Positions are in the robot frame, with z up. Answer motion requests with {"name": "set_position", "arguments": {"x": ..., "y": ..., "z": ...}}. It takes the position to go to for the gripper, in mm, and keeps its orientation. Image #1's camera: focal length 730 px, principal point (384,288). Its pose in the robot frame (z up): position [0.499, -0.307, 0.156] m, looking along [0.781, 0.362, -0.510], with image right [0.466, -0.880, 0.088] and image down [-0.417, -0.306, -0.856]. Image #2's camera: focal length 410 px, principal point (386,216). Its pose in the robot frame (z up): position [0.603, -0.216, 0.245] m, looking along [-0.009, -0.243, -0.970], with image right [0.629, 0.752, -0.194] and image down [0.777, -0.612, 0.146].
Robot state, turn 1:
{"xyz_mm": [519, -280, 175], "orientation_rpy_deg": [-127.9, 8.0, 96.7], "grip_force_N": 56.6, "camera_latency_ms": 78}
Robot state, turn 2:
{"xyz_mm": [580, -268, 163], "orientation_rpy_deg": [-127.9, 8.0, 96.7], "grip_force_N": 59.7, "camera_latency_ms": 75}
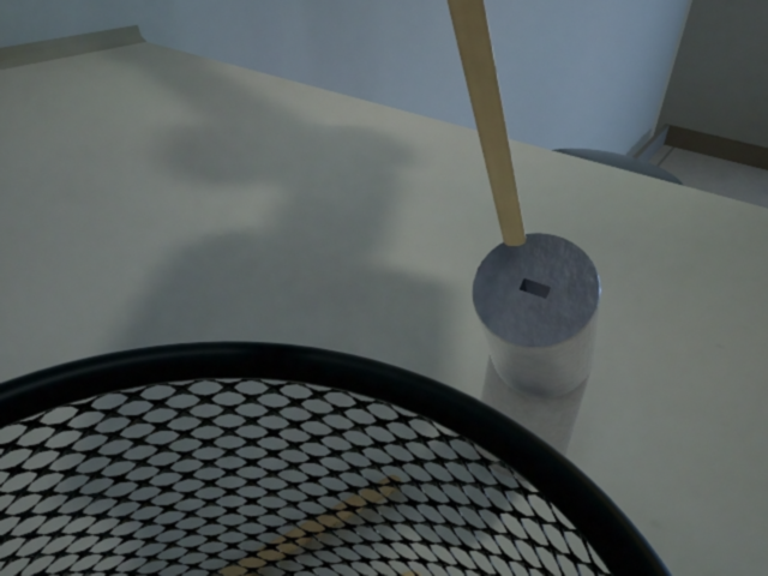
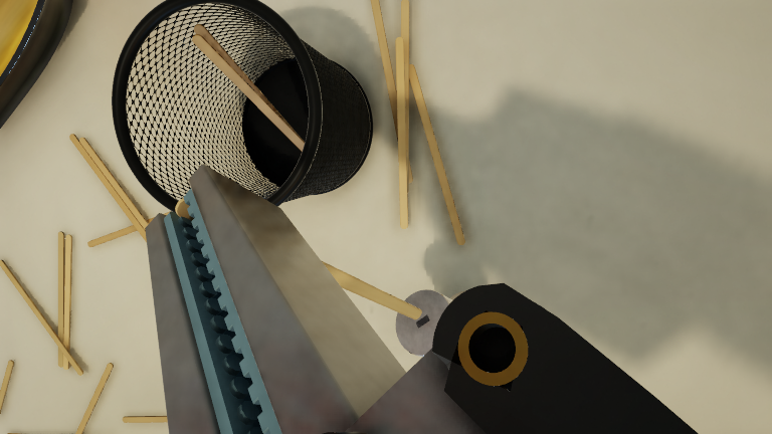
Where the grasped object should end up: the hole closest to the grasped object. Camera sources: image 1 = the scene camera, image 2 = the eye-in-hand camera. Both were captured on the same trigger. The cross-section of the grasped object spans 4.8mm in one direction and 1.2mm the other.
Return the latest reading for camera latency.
75 ms
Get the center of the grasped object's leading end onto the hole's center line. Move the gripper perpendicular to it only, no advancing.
{"name": "set_position", "arguments": {"x": 577, "y": -273, "z": 161}}
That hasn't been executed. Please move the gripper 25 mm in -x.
{"name": "set_position", "arguments": {"x": 555, "y": -268, "z": 163}}
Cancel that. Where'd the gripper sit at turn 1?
[519, -280, 175]
